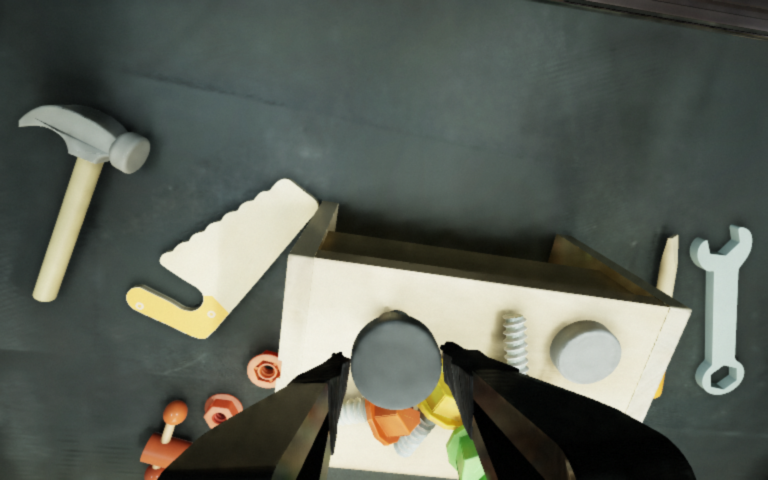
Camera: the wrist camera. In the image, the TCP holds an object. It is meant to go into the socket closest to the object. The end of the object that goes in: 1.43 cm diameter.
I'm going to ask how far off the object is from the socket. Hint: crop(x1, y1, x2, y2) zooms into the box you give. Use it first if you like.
crop(310, 270, 460, 420)
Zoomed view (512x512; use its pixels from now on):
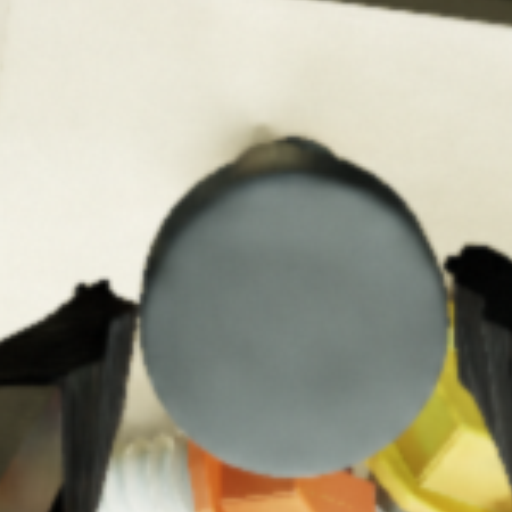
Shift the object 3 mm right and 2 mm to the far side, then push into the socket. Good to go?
No. Swing the object's back end 15 degrees to the far side, pivoting on its leading end. Then make that move, and push it straight in.
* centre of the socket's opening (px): (292, 186)
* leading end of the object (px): (273, 189)
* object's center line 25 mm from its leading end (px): (281, 241)
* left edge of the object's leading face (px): (224, 195)
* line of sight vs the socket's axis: 30 degrees
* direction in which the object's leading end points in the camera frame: [-0.03, -0.04, 1.00]
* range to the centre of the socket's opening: 20.3 cm
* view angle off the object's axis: 15 degrees
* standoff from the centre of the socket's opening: 4 mm
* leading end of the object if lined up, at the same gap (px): (294, 202)
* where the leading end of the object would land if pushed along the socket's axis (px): (271, 173)
